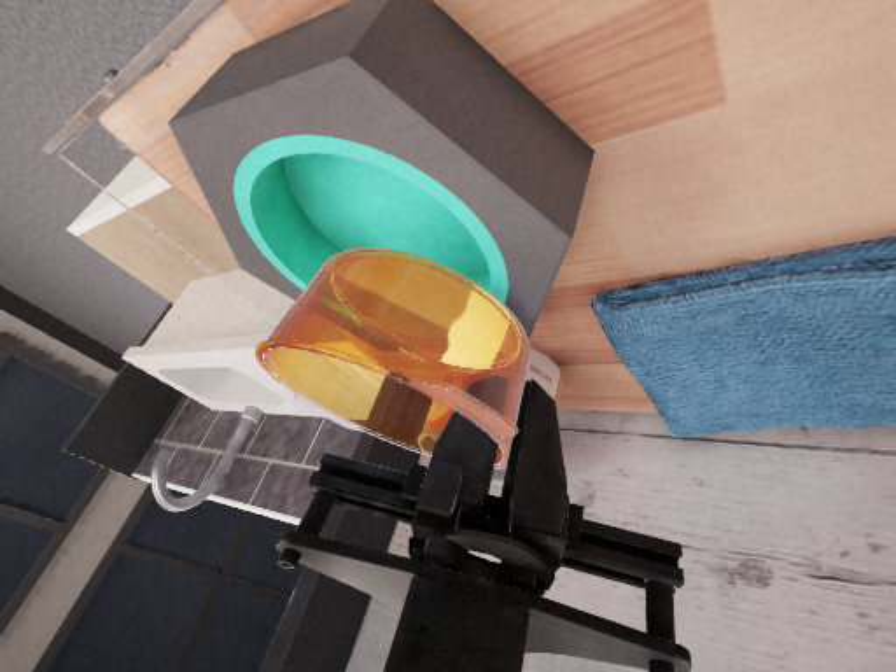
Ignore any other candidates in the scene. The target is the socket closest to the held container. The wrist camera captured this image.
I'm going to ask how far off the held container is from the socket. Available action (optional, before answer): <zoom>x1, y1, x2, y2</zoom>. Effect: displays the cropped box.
<zoom>210, 10, 730, 530</zoom>
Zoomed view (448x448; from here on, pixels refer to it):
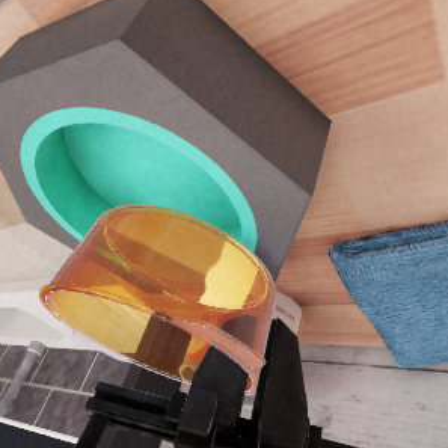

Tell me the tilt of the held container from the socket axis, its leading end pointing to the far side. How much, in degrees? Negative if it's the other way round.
-5.2

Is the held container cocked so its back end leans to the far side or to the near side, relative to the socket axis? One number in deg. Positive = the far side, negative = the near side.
5.2

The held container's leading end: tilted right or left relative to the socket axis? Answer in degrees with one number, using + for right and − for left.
1.5

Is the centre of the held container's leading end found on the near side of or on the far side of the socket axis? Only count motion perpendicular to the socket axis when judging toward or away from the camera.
Far side
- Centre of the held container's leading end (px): [186, 262]
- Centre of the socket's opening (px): [137, 213]
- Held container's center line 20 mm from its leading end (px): [167, 304]
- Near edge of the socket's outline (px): [160, 140]
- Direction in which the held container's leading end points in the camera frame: [0.36, -0.84, 0.40]
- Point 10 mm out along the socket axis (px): [127, 233]
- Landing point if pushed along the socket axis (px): [189, 254]
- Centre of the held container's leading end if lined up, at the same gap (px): [133, 221]
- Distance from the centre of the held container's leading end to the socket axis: 28.2 mm
